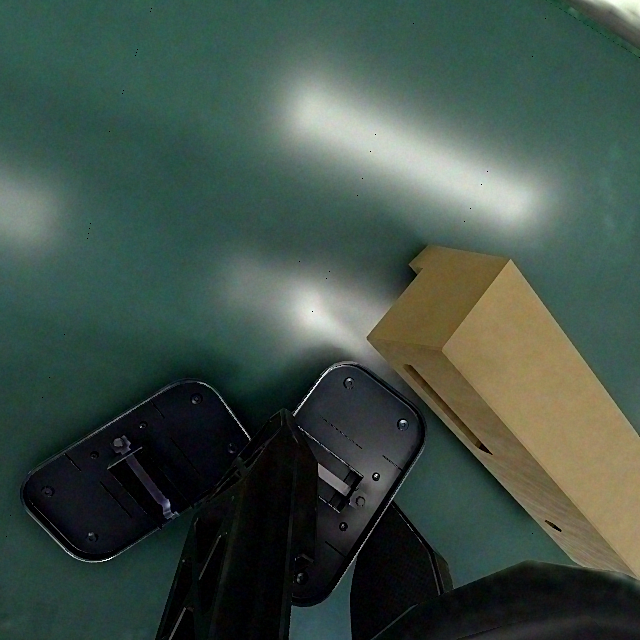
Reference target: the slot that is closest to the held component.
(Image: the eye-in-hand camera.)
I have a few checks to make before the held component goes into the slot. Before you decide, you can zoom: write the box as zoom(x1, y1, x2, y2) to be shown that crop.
zoom(250, 270, 540, 560)
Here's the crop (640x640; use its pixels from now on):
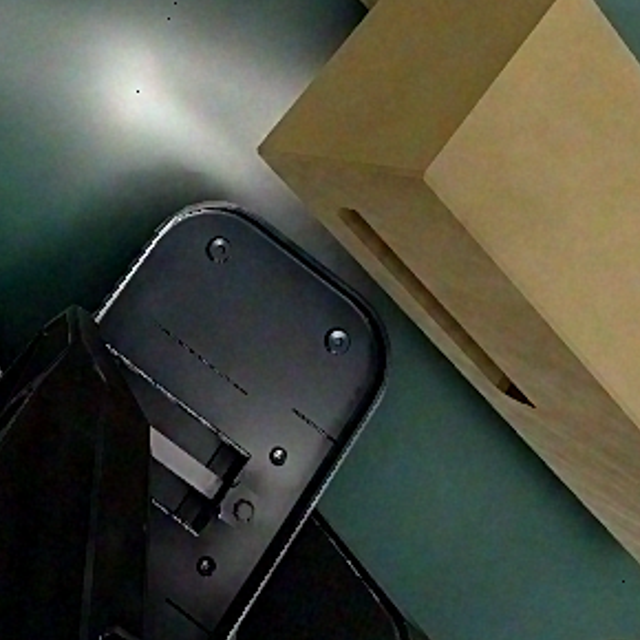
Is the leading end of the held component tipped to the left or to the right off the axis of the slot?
left
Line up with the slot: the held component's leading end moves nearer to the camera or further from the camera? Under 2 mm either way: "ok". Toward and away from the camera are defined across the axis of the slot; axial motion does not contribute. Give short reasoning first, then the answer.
Leading end at (306, 256), slot at (434, 309)
Gap along the axis ≈ 2.8 mm
Pushed straight in, it lands at (317, 241)
Its miss has a component of 16.4 px further from the camera
Scale that way ≈ 1.84 px/mm
Offset = 16.4 / 1.84 = 8.9 mm
=> nearer
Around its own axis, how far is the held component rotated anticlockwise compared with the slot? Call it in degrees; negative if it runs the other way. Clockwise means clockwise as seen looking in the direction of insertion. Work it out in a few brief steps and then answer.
Across its leading end, its midline runs from (228, 195) to (385, 316)
Matched to the slot, that would run from (241, 194) to (367, 314)
So it's rolled about 21° anticlockwise
=> 21
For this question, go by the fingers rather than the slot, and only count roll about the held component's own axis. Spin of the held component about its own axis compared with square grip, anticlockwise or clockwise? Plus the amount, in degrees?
20° anticlockwise
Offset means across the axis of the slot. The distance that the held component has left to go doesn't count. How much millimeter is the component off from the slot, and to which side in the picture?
18.5 mm to the left
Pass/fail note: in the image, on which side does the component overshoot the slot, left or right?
Left
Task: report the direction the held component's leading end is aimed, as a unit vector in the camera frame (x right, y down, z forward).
[0.59, -0.76, 0.27]
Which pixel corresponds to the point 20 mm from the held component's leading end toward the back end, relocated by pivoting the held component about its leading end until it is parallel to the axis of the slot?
(223, 362)
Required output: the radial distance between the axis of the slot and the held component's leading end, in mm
20.5
